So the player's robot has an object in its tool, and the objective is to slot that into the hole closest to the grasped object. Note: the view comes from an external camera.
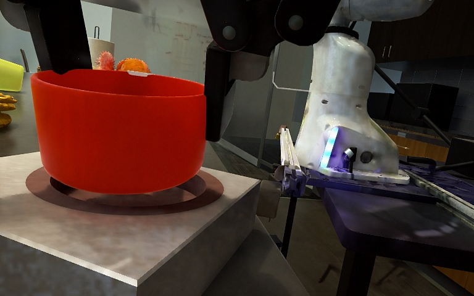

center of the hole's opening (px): (134, 178)
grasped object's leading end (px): (128, 165)
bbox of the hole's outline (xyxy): [49, 160, 206, 206]
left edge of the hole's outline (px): (52, 174)
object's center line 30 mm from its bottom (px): (129, 90)
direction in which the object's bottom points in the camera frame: [-0.12, 0.94, 0.30]
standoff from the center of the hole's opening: 0.78 cm
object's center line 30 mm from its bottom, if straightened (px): (134, 89)
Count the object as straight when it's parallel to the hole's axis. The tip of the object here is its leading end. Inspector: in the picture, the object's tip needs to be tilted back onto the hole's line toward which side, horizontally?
Left
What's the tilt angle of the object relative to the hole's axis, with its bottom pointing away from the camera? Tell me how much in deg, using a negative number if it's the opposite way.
7
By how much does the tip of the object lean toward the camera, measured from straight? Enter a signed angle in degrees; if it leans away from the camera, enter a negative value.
-7°
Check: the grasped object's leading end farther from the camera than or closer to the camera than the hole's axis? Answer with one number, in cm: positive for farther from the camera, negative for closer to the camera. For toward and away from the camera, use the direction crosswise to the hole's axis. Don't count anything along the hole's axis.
-0.74
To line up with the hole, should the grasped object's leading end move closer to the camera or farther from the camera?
farther
